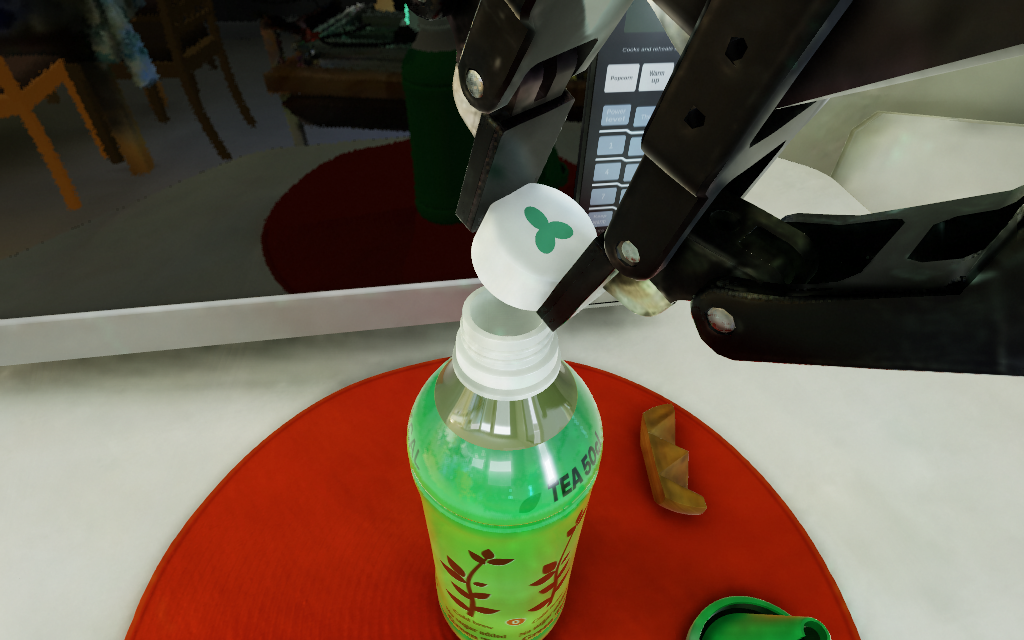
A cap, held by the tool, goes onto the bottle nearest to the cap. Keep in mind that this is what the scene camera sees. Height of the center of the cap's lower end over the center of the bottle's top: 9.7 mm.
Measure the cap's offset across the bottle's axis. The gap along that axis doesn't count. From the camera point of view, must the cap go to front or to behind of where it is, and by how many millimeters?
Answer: To front, 9 mm

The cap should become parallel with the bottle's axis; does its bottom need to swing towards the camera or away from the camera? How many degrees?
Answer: towards, 19°
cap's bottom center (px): (523, 263)
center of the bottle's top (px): (508, 309)
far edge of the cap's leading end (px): (530, 221)
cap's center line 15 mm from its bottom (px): (544, 231)
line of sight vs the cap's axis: 39°
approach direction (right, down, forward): [-0.02, 0.74, 0.68]
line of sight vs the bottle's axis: 49°
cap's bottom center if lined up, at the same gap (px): (508, 281)
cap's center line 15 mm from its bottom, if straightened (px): (525, 215)
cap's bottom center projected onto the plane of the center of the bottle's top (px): (522, 290)
